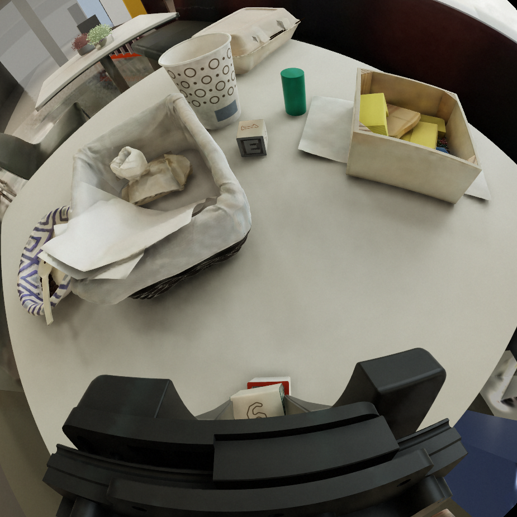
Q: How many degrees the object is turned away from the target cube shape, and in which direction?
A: 10° counterclockwise
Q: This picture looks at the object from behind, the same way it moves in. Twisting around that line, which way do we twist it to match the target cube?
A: Clockwise.
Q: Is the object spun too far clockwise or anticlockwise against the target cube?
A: anticlockwise
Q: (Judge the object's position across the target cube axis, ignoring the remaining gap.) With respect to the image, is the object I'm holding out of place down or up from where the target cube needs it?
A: down
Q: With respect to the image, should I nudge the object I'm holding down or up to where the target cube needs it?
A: up
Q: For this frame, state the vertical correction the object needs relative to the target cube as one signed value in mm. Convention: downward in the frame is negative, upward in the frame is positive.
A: +3.2 mm
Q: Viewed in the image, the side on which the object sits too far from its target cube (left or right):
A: Left
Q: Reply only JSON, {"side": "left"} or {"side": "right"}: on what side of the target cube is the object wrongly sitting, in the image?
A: {"side": "left"}
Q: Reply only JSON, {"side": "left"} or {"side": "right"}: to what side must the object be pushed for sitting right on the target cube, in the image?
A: {"side": "right"}
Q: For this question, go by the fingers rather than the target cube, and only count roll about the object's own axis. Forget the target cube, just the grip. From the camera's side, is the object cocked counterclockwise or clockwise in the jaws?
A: counterclockwise
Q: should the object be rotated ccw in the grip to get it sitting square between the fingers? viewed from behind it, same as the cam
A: no
